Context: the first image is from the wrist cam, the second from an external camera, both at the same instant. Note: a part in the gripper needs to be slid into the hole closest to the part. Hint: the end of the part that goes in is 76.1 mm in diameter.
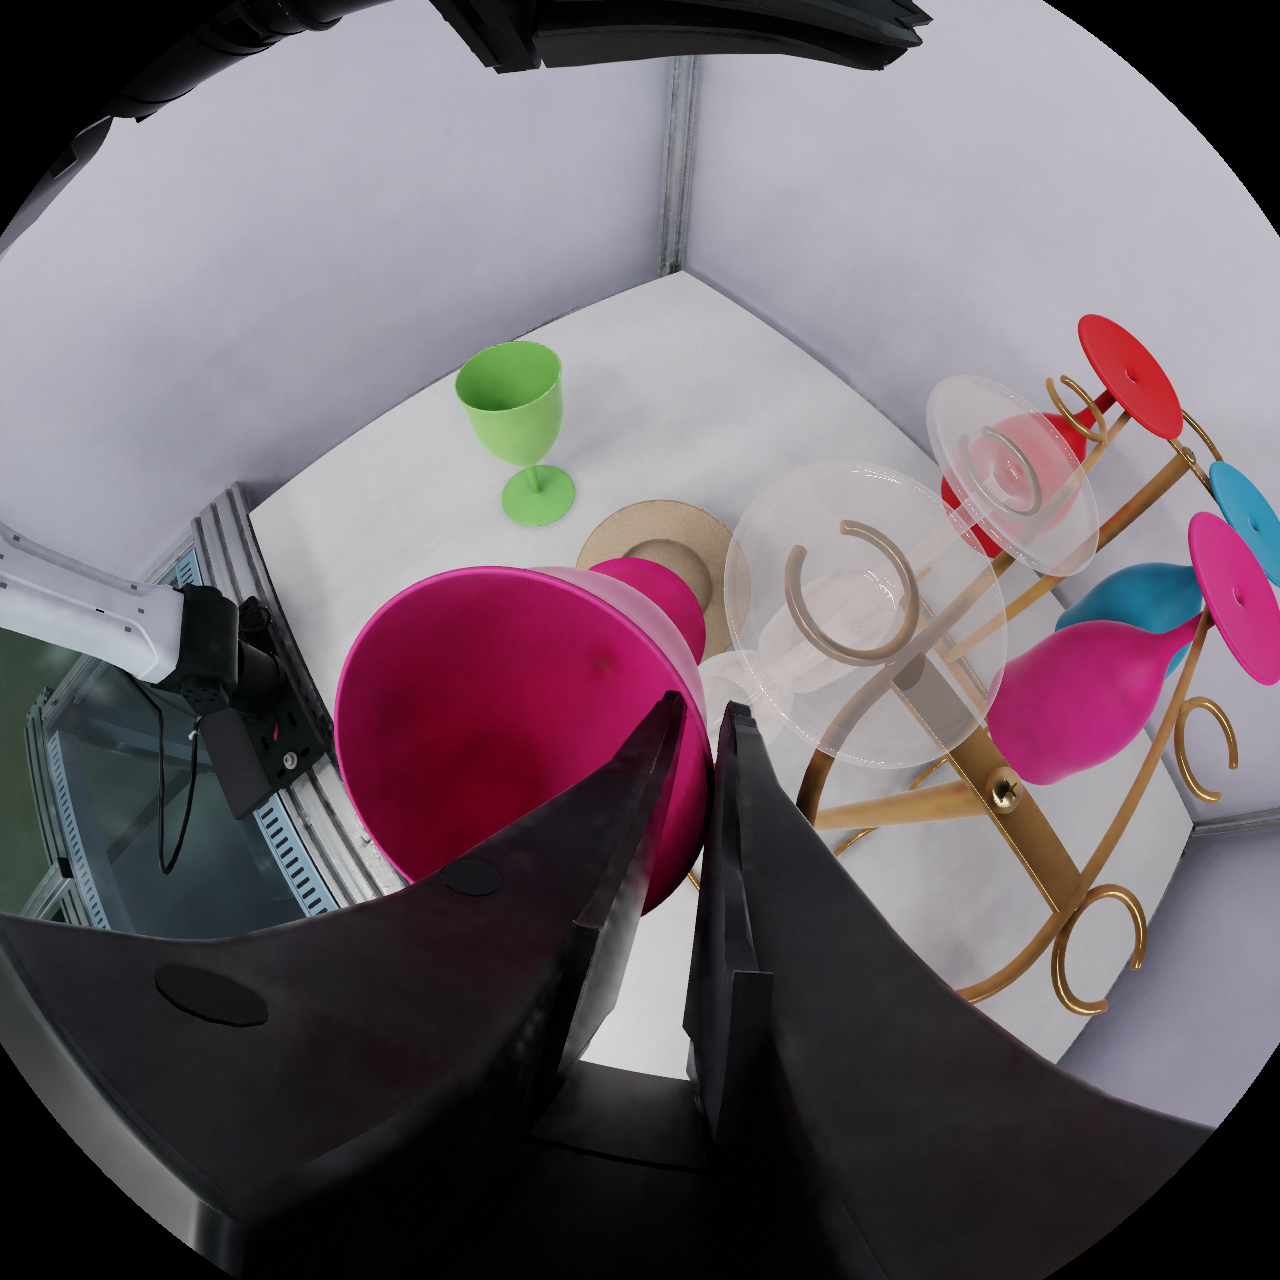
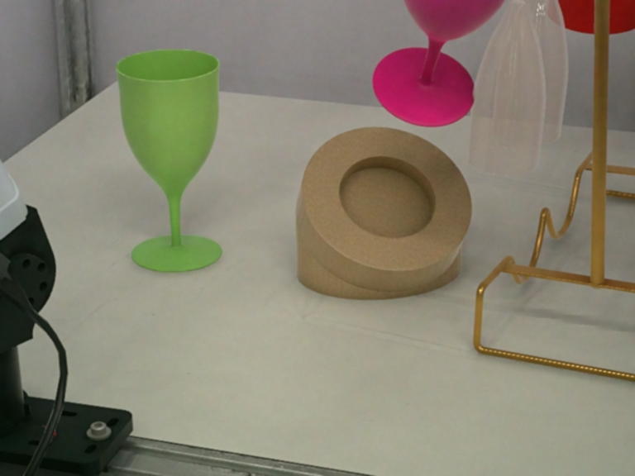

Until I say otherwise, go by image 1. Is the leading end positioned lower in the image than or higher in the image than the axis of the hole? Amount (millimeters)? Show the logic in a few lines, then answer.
Leading end at (628, 634), hole at (660, 590)
Gap along the axis ≈ 142.4 mm
Pushed straight in, it lands at (658, 589)
Its miss has a component of 0.9 px toward the top of the picture
Scale that way ≈ 1.3 px/mm
Offset = 0.9 / 1.3 = 0.7 mm
Final answer: 0.7 mm higher

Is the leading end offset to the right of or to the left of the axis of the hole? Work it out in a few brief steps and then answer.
Leading end at (628, 634), hole at (660, 590)
Gap along the axis ≈ 142.4 mm
Pushed straight in, it lands at (658, 589)
Its miss has a component of 2.5 px left
Scale that way ≈ 1.31 px/mm
Offset = 2.5 / 1.31 = 1.9 mm
Final answer: Left

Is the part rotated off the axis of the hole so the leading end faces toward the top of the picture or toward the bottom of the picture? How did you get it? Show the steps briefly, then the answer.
Leading end at (628, 634)
50 mm back along its center line: (609, 655)
If it were straight, that would be at (609, 664)
The difference has a component of 8.6 px toward the top of the picture
At about 2.37 px/mm, that's 8.6 / 2.37 = 3.6 mm
Its rear end leans asin(3.6 / 50) = 4° that way, so its leading end points toward the bottom of the picture
Final answer: Down

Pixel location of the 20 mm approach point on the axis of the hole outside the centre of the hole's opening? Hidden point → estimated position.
(658, 594)

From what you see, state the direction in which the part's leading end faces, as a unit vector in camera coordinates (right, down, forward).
[0.14, -0.18, 0.97]

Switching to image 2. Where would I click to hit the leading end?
(423, 87)

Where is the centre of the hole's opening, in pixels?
(387, 196)

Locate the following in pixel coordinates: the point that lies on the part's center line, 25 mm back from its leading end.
(429, 64)

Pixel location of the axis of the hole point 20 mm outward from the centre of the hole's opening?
(392, 182)

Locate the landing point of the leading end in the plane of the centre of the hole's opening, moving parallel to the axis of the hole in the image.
(385, 196)

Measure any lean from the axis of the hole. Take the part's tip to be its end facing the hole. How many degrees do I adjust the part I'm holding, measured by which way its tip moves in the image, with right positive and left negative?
-3°

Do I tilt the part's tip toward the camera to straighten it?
No.

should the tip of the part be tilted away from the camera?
yes
